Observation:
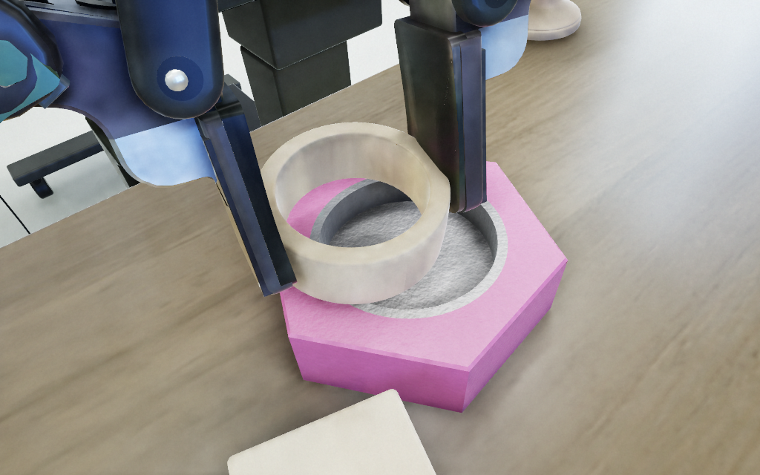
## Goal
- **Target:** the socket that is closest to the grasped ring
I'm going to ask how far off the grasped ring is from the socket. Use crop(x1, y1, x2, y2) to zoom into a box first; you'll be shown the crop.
crop(120, 15, 580, 475)
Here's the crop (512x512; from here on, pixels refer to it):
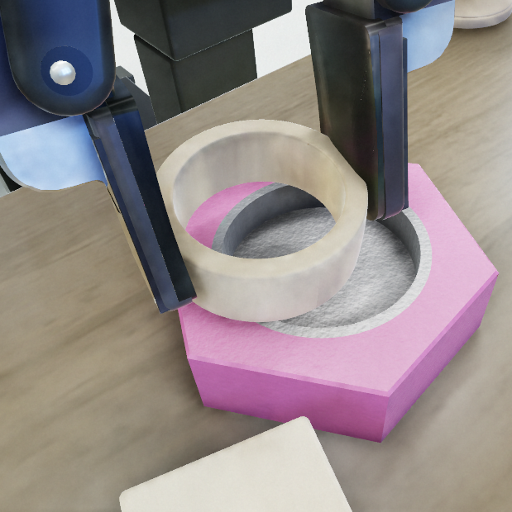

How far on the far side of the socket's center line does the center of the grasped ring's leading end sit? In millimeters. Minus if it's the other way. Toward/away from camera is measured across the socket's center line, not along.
-2

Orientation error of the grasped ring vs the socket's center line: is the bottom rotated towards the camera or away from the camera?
Away

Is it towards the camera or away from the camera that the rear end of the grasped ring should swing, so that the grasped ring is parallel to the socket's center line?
Away

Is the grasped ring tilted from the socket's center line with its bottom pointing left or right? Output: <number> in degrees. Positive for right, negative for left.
-3.1

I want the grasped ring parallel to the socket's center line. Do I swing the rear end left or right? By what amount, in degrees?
Left, 3.1°

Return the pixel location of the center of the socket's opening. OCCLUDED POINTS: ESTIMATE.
[320, 245]

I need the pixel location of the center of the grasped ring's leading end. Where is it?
[261, 238]

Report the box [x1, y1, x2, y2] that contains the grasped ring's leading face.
[163, 169, 359, 323]

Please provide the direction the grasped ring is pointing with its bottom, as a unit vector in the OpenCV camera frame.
[-0.01, 0.61, 0.79]

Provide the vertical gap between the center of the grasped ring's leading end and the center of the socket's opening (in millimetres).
6 mm

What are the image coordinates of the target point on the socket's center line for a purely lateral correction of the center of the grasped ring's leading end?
[319, 227]

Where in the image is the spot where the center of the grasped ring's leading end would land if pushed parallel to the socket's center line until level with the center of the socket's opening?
[263, 255]
